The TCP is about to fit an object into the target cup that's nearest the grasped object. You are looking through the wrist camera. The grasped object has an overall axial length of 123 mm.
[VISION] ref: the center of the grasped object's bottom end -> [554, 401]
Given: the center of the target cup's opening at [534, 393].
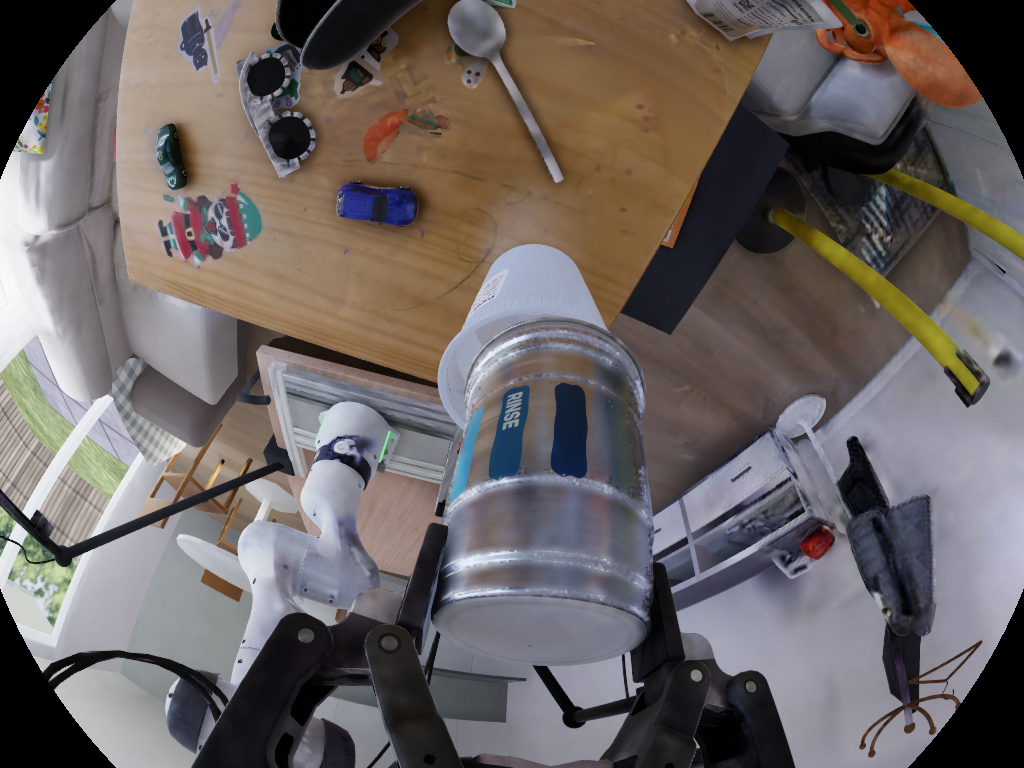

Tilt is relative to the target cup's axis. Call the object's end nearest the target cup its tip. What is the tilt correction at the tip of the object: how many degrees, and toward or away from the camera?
8° toward the camera
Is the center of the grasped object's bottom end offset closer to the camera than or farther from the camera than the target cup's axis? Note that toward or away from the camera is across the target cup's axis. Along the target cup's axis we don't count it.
closer
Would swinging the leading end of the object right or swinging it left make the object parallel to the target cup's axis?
left
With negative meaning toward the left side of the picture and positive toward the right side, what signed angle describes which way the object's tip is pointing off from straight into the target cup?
+3°
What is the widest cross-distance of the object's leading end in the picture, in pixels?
181
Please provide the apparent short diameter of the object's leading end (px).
150
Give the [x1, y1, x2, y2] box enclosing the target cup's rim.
[442, 311, 626, 452]
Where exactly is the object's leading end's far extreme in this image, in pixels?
[554, 466]
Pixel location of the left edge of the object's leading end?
[465, 400]
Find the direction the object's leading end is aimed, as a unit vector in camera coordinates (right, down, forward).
[0.11, -0.54, 0.84]
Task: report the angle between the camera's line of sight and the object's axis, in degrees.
35
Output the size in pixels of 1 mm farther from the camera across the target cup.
1.3
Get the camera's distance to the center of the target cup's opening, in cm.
22.6 cm
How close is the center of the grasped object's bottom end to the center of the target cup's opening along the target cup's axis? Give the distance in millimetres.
23.3 mm
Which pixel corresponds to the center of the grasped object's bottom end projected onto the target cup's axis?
[534, 421]
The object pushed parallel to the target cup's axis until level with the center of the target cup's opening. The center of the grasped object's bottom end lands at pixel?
[553, 373]
